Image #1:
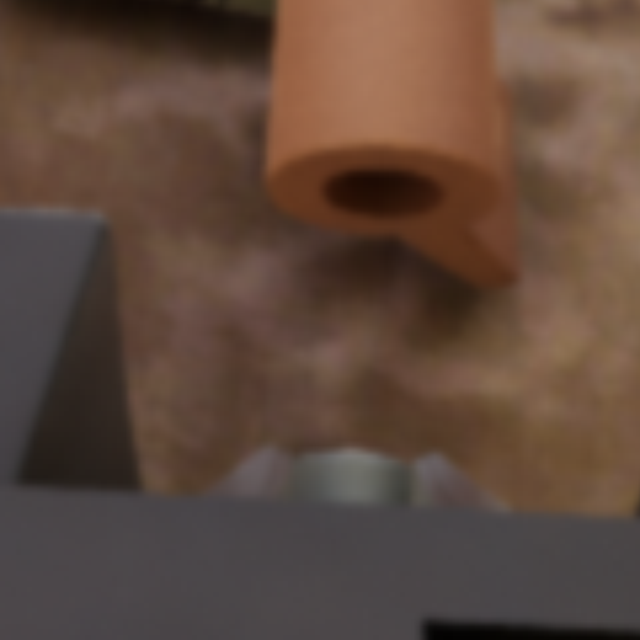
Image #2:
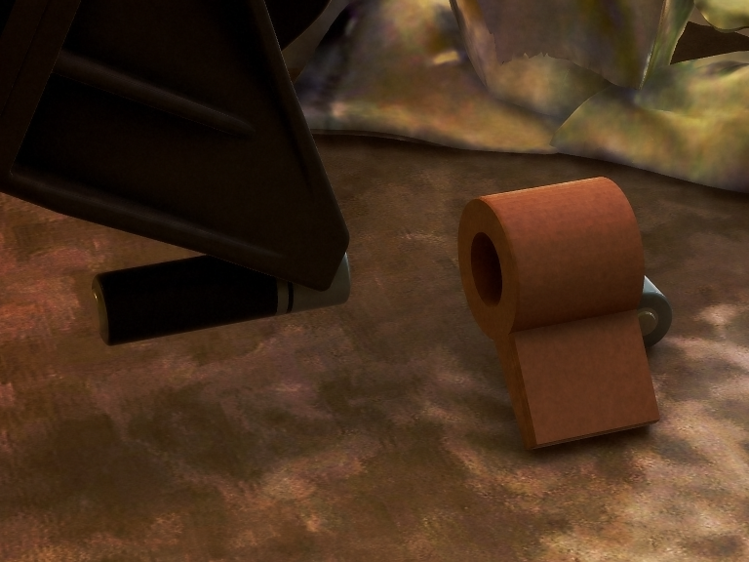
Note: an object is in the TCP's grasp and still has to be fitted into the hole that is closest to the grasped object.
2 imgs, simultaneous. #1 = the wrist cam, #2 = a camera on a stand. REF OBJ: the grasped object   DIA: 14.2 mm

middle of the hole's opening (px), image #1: [383, 193]
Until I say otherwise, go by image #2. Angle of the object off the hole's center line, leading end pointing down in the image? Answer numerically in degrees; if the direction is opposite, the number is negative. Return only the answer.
0
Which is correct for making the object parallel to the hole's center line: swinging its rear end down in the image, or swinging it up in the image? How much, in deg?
0°
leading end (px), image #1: [352, 455]
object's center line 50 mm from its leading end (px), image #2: [98, 311]
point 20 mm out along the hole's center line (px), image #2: [393, 286]
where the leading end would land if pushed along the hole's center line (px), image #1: [359, 177]
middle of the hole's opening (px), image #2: [486, 270]
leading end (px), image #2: [344, 267]
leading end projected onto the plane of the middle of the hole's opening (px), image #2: [479, 243]
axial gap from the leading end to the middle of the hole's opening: 29 mm
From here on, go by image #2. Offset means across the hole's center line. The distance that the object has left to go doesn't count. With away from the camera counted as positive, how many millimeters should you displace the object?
-1 mm
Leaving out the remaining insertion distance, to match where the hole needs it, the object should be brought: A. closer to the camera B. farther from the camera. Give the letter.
A
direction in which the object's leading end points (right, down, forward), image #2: [0.93, -0.17, 0.31]
